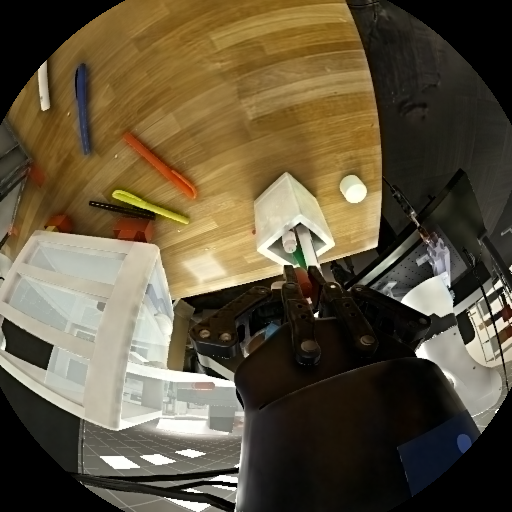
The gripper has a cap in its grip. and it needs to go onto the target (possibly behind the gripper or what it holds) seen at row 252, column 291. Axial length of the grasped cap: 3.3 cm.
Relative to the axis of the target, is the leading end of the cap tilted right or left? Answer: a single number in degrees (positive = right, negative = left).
-4.9

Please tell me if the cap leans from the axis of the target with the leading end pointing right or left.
left

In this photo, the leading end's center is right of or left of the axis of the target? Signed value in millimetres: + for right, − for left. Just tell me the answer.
2.6

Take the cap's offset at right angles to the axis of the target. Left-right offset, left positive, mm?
-2.6 mm

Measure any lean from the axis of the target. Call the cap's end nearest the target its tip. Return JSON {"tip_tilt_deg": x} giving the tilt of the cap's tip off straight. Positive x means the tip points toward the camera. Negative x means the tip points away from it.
{"tip_tilt_deg": -32.9}

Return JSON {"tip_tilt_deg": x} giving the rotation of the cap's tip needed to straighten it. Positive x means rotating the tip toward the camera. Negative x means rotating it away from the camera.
{"tip_tilt_deg": 32.9}

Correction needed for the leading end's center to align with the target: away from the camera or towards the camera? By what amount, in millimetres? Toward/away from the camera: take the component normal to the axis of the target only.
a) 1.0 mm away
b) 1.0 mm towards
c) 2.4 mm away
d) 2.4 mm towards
d

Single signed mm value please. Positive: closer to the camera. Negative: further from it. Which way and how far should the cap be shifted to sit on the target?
2.4

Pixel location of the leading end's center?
(298, 275)

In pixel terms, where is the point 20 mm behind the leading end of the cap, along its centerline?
(302, 284)

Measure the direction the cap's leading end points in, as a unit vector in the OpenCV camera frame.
[0.04, -0.28, 0.96]

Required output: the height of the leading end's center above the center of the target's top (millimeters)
26.7

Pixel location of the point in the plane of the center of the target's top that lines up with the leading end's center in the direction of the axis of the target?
(293, 253)

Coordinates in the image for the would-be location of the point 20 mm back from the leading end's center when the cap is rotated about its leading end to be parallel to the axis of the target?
(301, 293)
